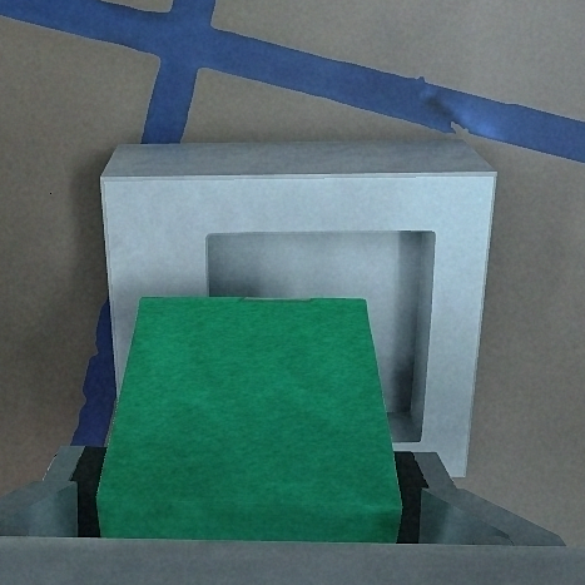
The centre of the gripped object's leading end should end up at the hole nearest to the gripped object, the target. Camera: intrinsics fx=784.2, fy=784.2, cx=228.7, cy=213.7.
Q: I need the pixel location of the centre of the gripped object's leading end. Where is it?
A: (251, 390)
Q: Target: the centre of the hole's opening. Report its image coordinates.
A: (317, 343)
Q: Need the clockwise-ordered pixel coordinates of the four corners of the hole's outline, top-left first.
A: (203, 232), (438, 229), (421, 443), (209, 445)
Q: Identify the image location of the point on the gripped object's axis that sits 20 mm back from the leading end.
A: (253, 462)
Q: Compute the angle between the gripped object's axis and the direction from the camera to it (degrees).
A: 44°
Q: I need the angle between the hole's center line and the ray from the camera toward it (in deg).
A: 30°
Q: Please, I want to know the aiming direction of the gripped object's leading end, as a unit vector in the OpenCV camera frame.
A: [0.01, -0.52, 0.85]
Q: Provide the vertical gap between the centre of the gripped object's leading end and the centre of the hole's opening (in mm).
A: 13 mm
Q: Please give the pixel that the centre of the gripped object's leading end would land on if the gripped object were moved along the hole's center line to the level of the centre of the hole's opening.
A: (250, 359)
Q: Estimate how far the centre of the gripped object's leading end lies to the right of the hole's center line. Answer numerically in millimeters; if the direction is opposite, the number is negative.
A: -16
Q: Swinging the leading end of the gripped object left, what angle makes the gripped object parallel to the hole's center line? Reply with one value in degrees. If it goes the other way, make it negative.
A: 1
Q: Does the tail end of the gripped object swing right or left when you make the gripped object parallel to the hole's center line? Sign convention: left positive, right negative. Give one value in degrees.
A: -1
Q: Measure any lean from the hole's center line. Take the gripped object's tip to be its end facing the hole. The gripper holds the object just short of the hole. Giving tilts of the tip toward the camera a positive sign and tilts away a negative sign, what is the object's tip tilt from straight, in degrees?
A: +11°
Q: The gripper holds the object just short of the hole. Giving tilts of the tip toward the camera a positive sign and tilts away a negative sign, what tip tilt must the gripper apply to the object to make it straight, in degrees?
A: -11°
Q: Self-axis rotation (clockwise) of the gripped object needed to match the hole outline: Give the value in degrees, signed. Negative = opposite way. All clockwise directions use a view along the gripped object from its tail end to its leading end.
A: -1
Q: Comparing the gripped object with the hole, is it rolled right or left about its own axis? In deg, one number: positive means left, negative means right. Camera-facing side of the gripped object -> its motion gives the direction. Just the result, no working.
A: -1
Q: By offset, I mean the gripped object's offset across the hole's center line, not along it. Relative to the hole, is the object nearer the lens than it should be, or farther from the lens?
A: Farther
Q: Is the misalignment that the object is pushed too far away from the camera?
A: Yes
